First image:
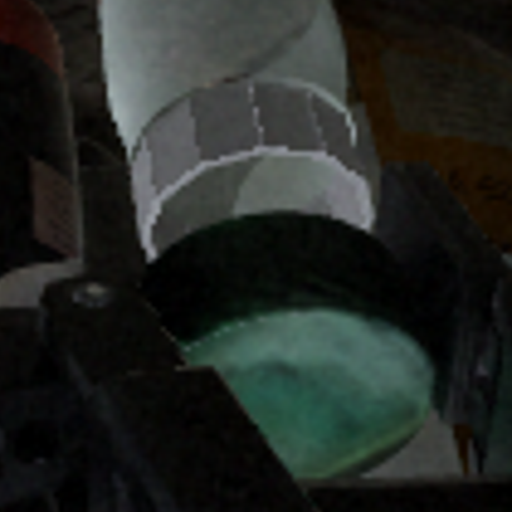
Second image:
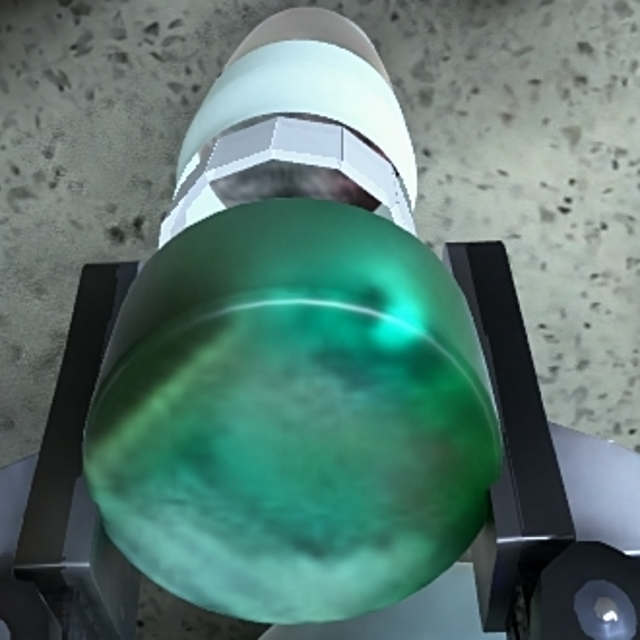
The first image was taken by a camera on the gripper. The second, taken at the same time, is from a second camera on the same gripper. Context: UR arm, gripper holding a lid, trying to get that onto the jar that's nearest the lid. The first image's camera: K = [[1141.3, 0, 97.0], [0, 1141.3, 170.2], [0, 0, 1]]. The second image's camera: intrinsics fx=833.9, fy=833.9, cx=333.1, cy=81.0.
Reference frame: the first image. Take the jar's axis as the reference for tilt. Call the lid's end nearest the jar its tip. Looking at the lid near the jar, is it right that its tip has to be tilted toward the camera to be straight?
Yes

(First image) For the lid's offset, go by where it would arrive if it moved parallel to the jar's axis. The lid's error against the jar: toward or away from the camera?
Toward

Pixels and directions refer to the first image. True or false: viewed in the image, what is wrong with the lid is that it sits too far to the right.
False
